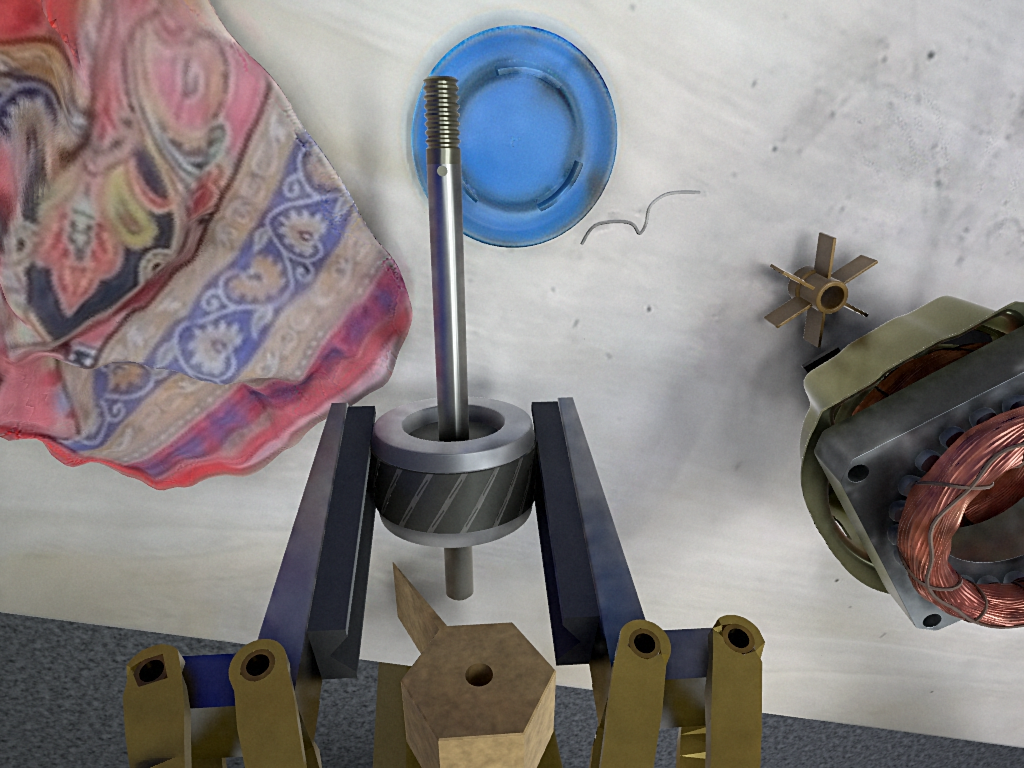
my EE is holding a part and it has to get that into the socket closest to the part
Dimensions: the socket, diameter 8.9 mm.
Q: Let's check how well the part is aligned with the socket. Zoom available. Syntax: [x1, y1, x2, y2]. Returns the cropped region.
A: [350, 470, 610, 730]
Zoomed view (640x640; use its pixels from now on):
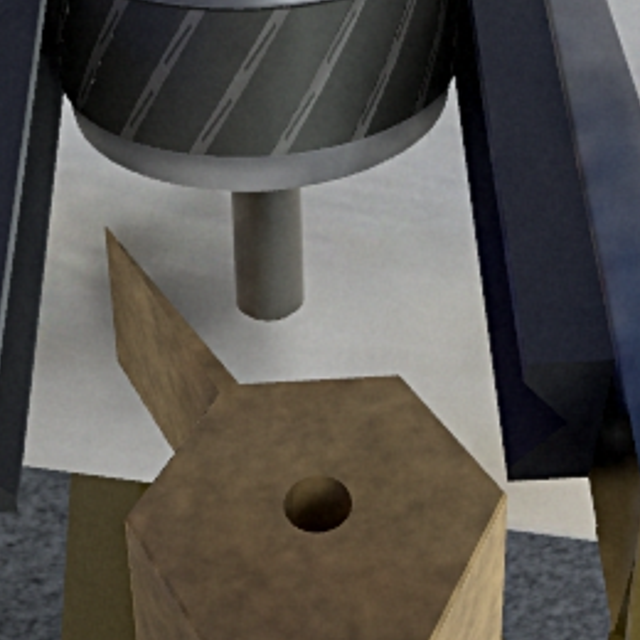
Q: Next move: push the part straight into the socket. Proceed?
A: No. Tilt the part's back end 7.5° nearer to the camera, pivoting on its leading end. Shift the part 5.1 mm to the right. Then guide it straight in.
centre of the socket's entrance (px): (317, 503)
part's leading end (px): (270, 303)
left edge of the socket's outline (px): (283, 506)
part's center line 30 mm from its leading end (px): (262, 79)
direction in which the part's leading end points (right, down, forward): [0.01, 0.95, 0.30]
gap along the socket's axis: 34.7 mm
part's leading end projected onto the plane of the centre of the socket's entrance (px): (278, 508)
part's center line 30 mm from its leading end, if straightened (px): (262, 98)
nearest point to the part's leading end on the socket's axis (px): (312, 299)
